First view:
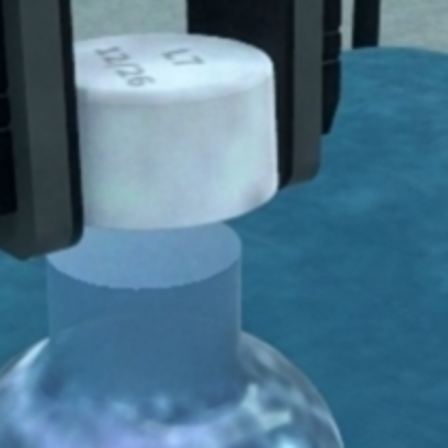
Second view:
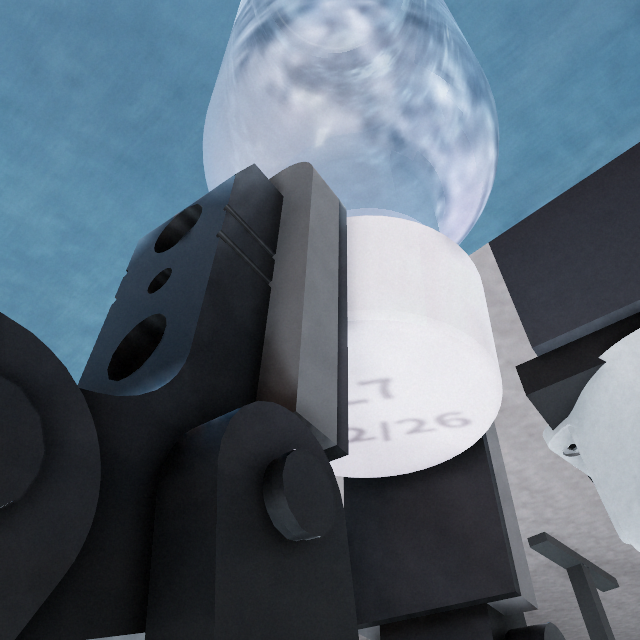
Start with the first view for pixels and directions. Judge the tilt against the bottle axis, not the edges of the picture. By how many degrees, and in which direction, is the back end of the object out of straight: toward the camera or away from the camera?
3°, away from the camera
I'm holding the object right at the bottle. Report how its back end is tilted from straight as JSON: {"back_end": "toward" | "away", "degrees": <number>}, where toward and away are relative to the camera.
{"back_end": "away", "degrees": 3}
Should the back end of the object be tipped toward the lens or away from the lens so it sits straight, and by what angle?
Toward the lens, 3°
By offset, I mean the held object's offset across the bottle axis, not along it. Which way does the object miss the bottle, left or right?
right
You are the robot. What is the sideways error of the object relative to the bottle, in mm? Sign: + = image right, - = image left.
+2 mm
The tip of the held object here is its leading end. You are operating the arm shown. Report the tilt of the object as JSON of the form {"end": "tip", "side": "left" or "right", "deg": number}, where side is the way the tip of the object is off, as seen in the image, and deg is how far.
{"end": "tip", "side": "right", "deg": 2}
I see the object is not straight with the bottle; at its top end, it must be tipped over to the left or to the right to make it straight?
It must be tipped to the right.
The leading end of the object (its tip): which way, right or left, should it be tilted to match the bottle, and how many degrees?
Left, 2°
